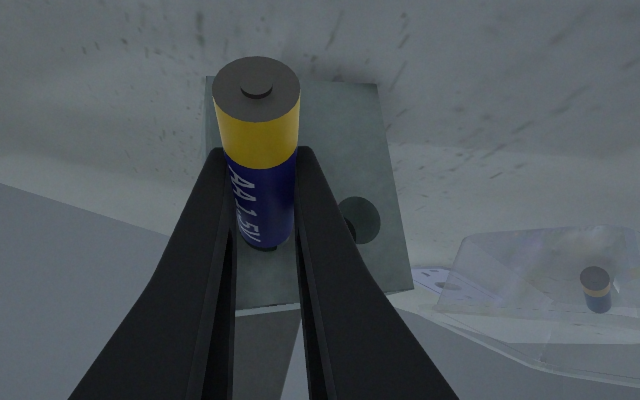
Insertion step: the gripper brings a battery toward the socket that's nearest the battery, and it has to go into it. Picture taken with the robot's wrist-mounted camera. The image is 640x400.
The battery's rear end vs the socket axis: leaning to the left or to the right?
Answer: left
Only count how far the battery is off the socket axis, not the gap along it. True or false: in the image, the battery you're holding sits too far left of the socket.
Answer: True
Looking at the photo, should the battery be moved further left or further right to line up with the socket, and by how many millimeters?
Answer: Further right, 1.6 mm
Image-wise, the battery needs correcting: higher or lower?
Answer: Higher
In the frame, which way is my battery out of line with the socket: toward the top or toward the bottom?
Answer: bottom
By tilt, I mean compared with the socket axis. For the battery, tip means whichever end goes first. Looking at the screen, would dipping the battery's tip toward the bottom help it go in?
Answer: No
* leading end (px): (266,223)
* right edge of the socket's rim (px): (292,227)
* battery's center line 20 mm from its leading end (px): (263,182)
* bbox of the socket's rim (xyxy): [238, 199, 292, 251]
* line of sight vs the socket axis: 17.2 deg
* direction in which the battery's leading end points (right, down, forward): [-0.08, 0.48, 0.87]
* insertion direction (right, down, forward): [-0.29, 0.30, 0.91]
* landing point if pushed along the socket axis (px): (259,232)
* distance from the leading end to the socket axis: 2.7 mm
